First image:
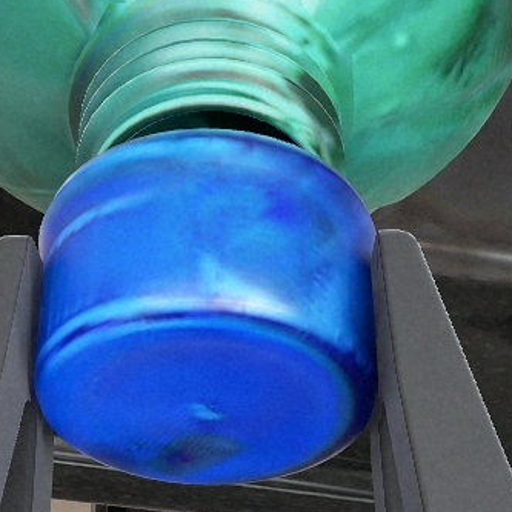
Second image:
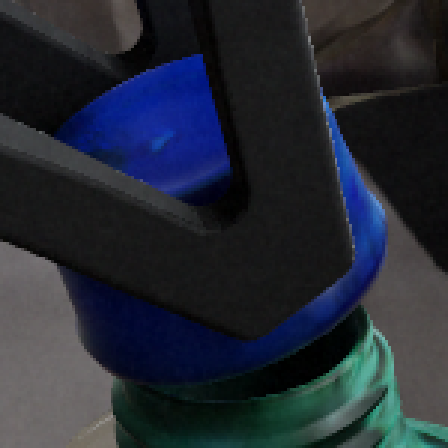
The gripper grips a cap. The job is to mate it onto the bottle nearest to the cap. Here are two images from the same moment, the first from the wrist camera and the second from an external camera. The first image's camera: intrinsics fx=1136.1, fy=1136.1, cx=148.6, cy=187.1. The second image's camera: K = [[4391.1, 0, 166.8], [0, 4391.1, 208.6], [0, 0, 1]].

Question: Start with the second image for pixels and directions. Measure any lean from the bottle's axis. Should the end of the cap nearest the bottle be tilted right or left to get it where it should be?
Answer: left
